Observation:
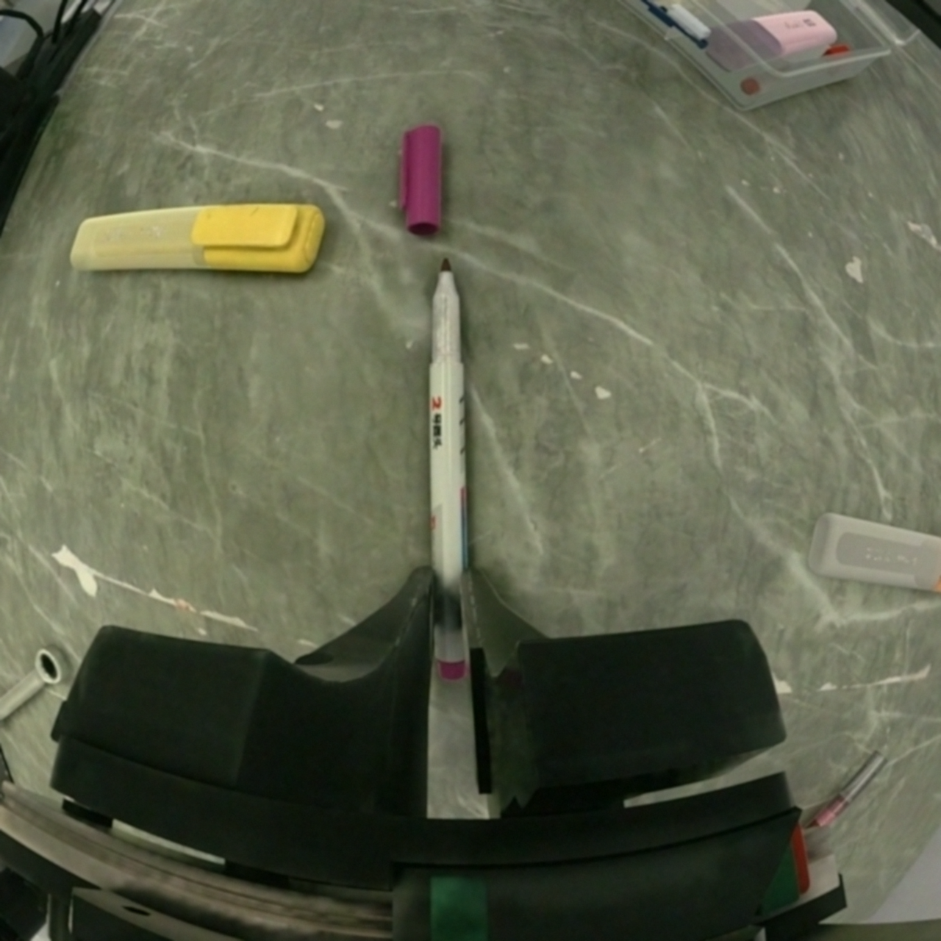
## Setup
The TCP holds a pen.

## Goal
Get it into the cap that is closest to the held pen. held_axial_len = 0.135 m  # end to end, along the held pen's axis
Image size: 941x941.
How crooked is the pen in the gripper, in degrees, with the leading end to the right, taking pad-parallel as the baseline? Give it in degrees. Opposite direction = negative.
0

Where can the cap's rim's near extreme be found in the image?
(422, 222)

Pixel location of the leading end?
(445, 257)

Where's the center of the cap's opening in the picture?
(423, 229)

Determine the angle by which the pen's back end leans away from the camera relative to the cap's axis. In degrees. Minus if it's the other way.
0

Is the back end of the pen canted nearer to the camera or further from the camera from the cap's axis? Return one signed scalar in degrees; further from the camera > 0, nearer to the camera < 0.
0

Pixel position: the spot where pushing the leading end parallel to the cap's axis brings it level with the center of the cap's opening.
(445, 228)

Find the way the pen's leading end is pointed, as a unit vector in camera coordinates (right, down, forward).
[-0.01, -1.00, -0.06]

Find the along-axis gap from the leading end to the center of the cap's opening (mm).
10.8

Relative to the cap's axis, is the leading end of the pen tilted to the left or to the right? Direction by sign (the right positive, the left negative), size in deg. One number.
1

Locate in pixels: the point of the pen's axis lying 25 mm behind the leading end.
(446, 332)
